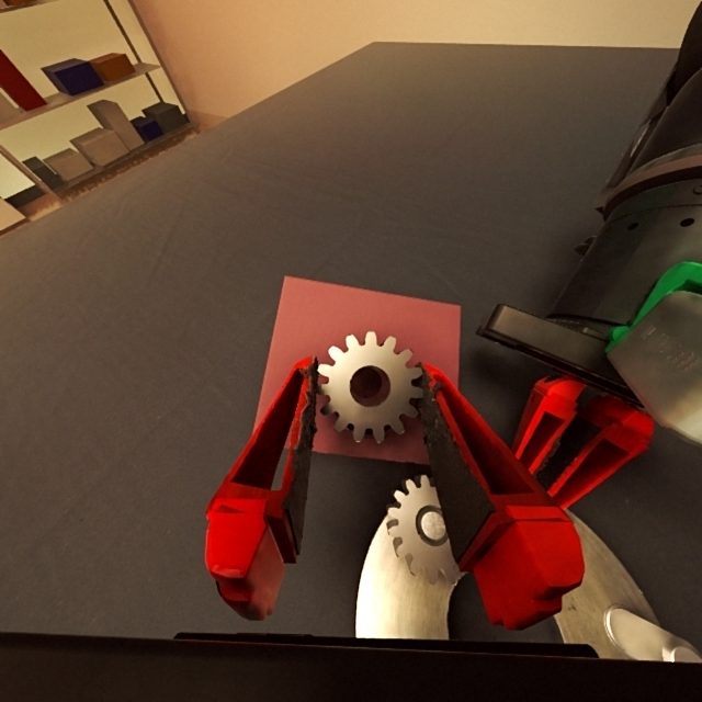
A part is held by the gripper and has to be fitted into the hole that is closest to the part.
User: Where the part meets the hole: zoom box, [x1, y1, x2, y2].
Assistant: [290, 280, 480, 470]
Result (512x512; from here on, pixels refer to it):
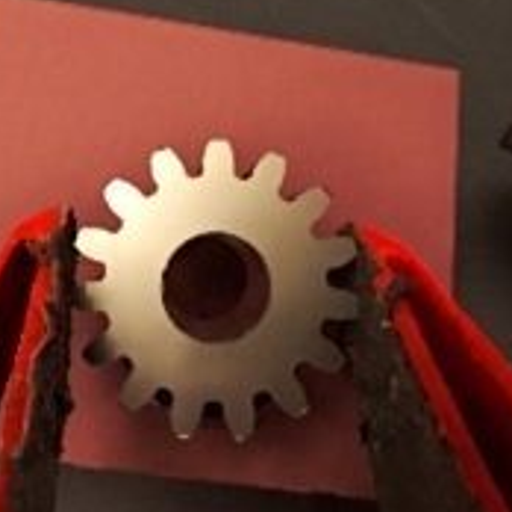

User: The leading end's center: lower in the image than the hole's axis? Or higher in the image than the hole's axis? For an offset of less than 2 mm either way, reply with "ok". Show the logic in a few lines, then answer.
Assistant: Leading end at (205, 277), hole at (228, 310)
Gap along the axis ≈ 7.6 mm
Pushed straight in, it lands at (198, 280)
Its miss has a component of 29.6 px toward the top of the picture
Scale that way ≈ 5.3 px/mm
Offset = 29.6 / 5.3 = 5.6 mm
Final answer: higher

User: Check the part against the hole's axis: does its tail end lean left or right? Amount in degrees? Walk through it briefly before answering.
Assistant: Leading end at (205, 277)
20 mm back along its center line: (213, 284)
If it were straight, that would be at (228, 268)
The difference has a component of 15.3 px left
At about 6.56 px/mm, that's 15.3 / 6.56 = 2.3 mm
Its tail end leans asin(2.3 / 20) = 7° that way, so its leading end points right
Final answer: 7 degrees left

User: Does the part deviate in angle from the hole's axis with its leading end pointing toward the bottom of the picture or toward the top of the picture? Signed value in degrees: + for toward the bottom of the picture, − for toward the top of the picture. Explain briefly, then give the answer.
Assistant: Leading end at (205, 277)
20 mm back along its center line: (213, 284)
If it were straight, that would be at (228, 268)
The difference has a component of 16.7 px toward the bottom of the picture
At about 6.74 px/mm, that's 16.7 / 6.74 = 2.5 mm
Its tail end leans asin(2.5 / 20) = 7° that way, so its leading end points toward the top of the picture
Final answer: -7
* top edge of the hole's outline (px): (225, 196)
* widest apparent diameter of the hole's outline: 234 px
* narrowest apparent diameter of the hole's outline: 223 px
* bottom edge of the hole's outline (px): (230, 432)
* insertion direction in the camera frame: [-0.11, 0.20, 0.97]
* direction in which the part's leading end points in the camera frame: [0.01, 0.08, 1.00]
